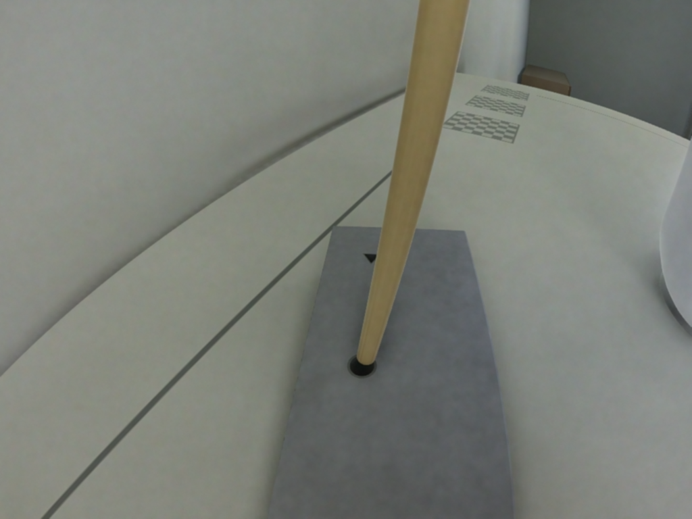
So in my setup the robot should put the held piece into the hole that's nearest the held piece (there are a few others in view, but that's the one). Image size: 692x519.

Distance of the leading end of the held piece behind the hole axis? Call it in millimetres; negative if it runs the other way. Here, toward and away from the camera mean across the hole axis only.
1
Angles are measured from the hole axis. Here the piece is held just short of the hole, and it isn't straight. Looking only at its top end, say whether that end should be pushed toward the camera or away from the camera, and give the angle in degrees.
Away from the camera, 8°
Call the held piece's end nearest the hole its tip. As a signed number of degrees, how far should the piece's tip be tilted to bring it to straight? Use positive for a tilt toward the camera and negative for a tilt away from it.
+8°
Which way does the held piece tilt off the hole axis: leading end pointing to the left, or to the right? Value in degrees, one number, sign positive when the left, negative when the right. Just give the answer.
6
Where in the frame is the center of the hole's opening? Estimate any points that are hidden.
(362, 365)
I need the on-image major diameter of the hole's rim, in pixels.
25
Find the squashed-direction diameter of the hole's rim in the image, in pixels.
20
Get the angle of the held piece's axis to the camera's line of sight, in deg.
26
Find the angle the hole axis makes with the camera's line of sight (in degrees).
32
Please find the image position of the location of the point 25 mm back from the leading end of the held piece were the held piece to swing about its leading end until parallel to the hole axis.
(365, 291)
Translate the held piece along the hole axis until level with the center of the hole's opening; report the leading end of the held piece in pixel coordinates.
(365, 361)
